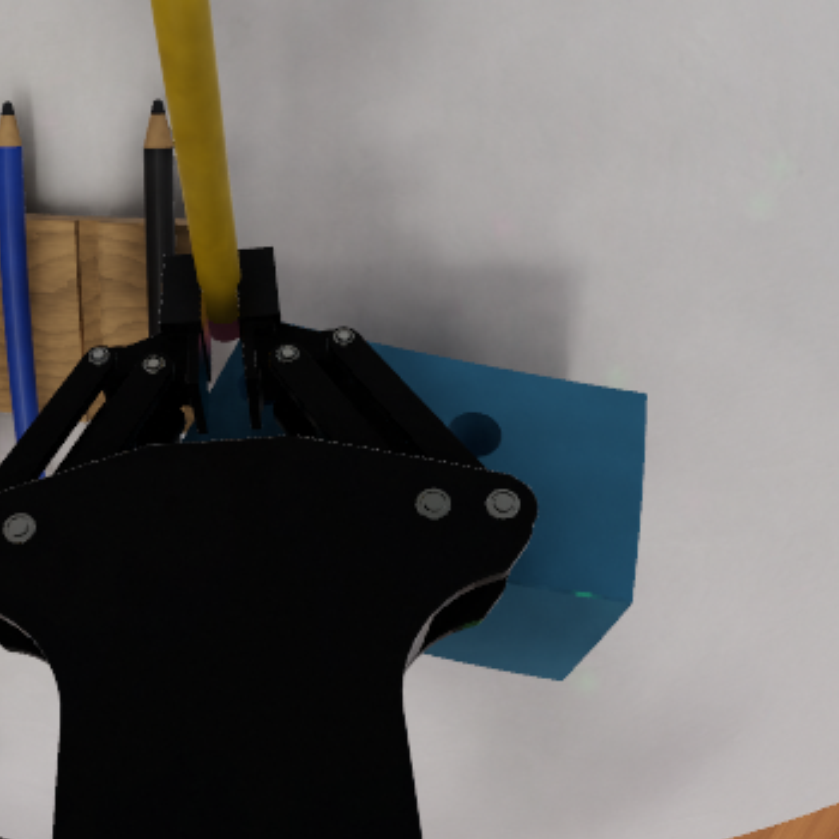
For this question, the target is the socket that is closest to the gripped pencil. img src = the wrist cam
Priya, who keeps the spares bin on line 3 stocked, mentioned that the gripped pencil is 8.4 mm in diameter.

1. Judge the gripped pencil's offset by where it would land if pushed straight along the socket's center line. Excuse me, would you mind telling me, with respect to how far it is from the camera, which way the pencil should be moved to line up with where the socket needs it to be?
Nearer the camera

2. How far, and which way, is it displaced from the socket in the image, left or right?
6.5 mm left

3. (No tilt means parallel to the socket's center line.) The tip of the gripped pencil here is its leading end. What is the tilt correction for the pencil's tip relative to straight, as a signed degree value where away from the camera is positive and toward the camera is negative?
-8°
